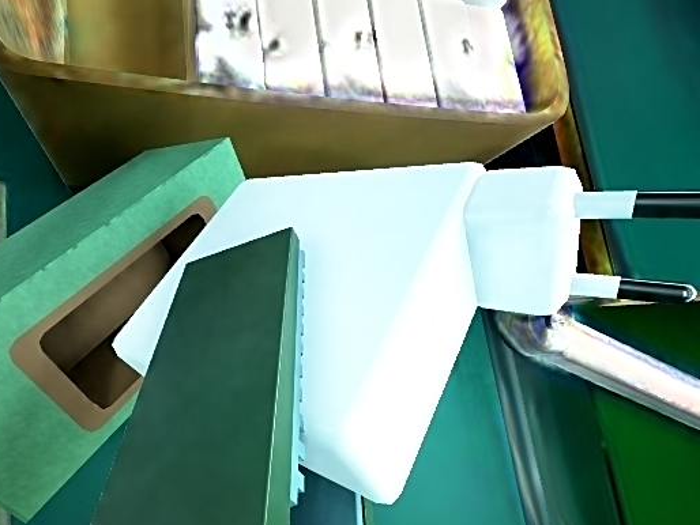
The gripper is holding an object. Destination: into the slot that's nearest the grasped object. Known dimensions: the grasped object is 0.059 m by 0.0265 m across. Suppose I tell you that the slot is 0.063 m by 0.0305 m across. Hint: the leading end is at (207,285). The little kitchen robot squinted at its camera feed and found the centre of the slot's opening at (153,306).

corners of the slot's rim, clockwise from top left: (33,341), (198,209), (235,282), (103,413)
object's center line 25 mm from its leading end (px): (276,298)
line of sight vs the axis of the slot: 34.2 degrees
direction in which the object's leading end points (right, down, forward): [-0.74, -0.16, 0.66]
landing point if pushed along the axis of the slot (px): (159,276)
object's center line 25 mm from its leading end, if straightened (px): (276,299)
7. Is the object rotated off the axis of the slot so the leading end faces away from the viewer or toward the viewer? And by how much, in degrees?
0.2 degrees away
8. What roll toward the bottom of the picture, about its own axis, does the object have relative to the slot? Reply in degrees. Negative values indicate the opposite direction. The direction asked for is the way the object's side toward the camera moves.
10.1
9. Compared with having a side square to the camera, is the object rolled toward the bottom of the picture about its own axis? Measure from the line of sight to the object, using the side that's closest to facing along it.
no
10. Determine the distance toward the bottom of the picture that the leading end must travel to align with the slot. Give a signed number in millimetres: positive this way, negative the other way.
10
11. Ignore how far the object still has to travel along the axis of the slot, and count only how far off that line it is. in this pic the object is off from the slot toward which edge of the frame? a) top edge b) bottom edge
a
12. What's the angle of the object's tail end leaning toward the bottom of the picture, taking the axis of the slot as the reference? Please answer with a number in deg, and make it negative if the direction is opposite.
-0.5
